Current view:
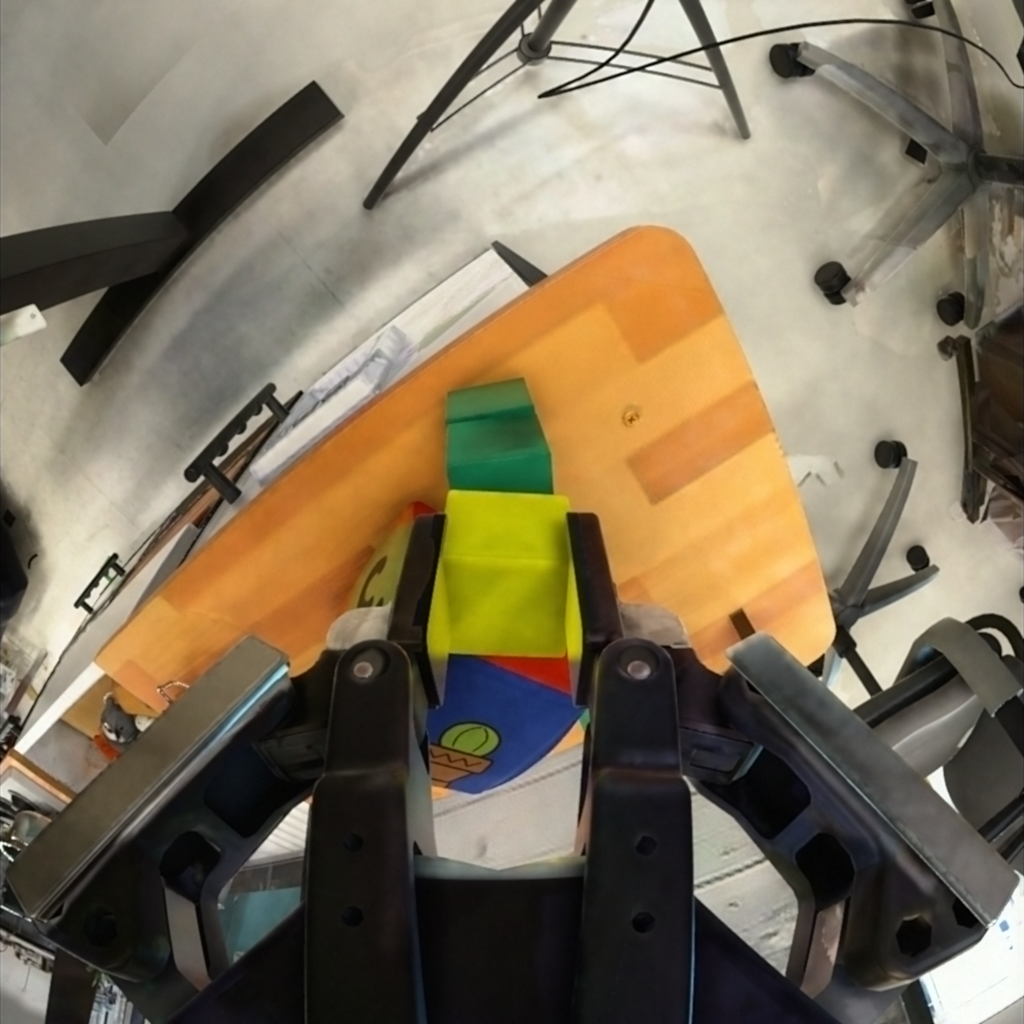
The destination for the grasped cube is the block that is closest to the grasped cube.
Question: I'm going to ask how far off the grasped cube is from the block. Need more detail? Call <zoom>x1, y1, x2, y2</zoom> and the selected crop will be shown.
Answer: <zoom>400, 380, 660, 640</zoom>
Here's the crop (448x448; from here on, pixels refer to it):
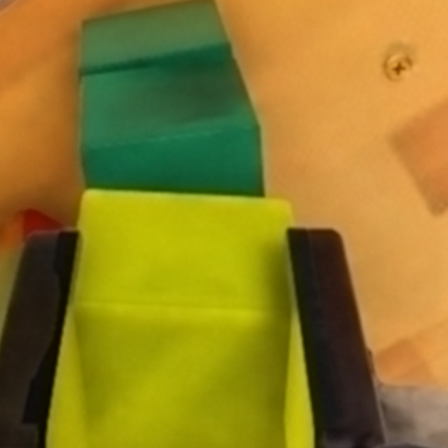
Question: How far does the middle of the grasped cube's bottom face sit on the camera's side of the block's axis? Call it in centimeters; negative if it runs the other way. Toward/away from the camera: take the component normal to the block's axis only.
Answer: 0.1
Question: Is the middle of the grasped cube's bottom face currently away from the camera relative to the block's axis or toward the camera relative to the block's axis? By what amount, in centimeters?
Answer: Toward, 0.1 cm
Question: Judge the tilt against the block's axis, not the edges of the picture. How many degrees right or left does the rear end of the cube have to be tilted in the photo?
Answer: 5.3° right.
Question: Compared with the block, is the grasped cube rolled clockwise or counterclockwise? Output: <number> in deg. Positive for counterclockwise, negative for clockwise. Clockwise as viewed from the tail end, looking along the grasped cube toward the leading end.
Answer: -8.4
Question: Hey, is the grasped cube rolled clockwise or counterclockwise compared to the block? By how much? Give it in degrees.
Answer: Clockwise, 8.4°
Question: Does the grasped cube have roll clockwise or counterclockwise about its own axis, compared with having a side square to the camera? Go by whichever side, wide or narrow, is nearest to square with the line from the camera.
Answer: Clockwise
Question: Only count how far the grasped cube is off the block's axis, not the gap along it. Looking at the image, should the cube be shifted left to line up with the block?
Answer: No
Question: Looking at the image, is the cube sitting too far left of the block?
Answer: Yes
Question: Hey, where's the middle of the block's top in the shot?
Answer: [179, 214]
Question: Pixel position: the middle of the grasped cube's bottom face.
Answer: [182, 275]
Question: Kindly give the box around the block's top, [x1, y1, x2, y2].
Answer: [76, 123, 270, 295]
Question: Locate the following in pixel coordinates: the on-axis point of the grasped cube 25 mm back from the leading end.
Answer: [180, 391]
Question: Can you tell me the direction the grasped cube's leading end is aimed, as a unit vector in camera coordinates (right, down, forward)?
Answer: [0.00, -0.55, 0.84]
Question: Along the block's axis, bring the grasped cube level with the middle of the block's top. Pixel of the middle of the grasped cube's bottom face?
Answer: [173, 212]
